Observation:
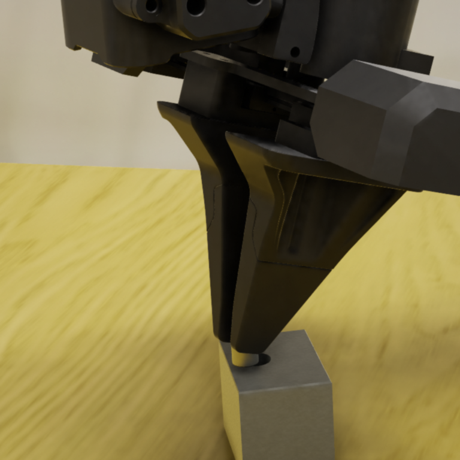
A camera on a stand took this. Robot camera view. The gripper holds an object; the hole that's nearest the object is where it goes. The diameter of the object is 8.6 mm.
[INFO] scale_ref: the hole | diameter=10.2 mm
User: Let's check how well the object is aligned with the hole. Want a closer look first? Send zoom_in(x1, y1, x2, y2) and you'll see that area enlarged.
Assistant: zoom_in(190, 330, 290, 430)
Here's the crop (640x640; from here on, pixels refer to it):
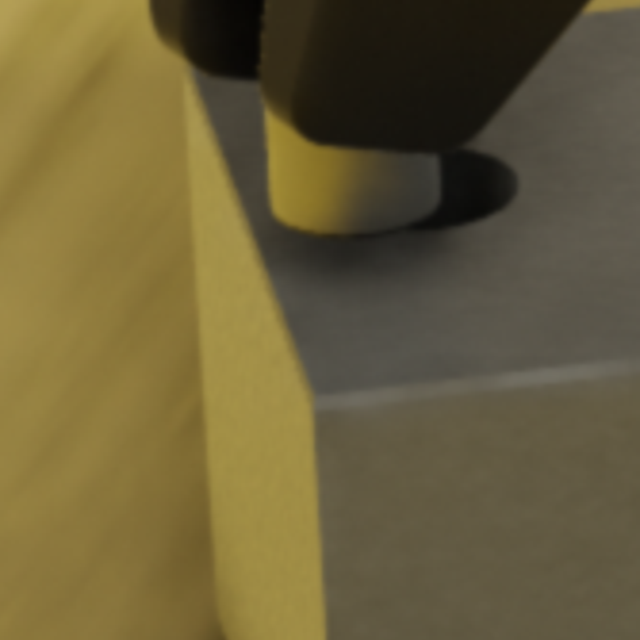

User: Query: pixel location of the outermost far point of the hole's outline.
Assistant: (417, 146)

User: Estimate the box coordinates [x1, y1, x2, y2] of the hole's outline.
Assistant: [320, 146, 519, 231]

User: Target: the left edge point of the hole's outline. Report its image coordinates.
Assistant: (319, 194)

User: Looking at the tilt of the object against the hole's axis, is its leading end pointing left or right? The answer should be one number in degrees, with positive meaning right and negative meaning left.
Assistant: -0.1

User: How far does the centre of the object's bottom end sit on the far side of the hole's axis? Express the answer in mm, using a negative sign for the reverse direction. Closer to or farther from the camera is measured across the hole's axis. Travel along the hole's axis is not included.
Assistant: -4.1

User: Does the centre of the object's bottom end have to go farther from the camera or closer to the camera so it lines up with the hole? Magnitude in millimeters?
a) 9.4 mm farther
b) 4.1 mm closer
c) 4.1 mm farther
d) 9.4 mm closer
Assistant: c

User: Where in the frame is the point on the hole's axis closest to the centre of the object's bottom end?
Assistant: (418, 169)

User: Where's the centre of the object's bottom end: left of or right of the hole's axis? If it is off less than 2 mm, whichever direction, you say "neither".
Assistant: Left

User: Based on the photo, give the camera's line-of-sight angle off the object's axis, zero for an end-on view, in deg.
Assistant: 66.6

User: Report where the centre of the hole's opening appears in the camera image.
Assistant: (419, 188)

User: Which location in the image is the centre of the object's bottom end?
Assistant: (356, 207)

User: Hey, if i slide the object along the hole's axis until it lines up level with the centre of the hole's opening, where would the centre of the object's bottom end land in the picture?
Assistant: (357, 226)
